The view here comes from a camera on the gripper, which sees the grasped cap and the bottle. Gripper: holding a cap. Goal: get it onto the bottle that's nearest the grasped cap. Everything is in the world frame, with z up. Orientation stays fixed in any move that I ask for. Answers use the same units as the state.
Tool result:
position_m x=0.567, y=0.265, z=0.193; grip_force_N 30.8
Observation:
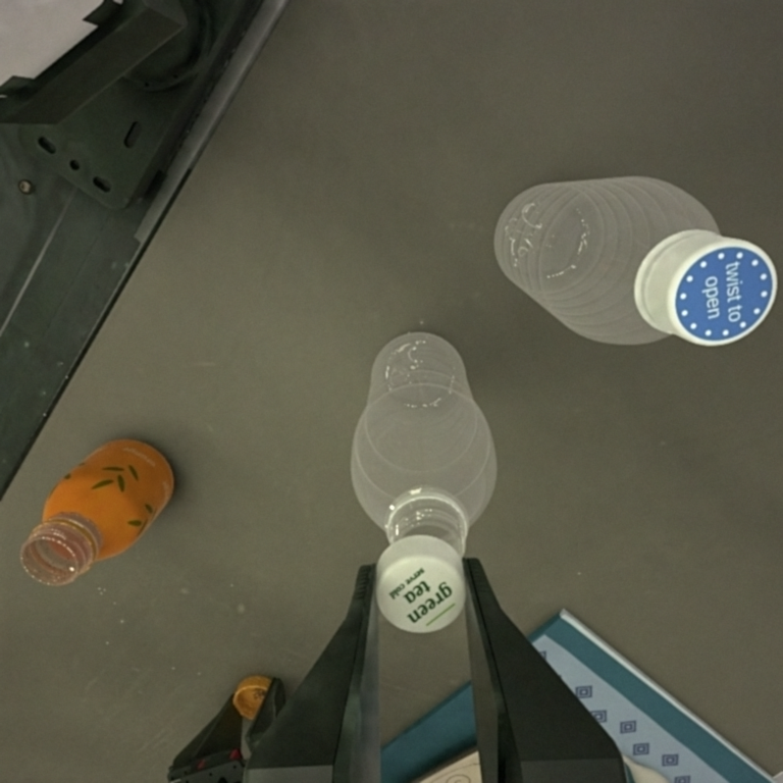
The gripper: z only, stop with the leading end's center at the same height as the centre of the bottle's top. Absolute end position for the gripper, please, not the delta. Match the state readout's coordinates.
x=0.567, y=0.265, z=0.188
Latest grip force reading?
30.8 N
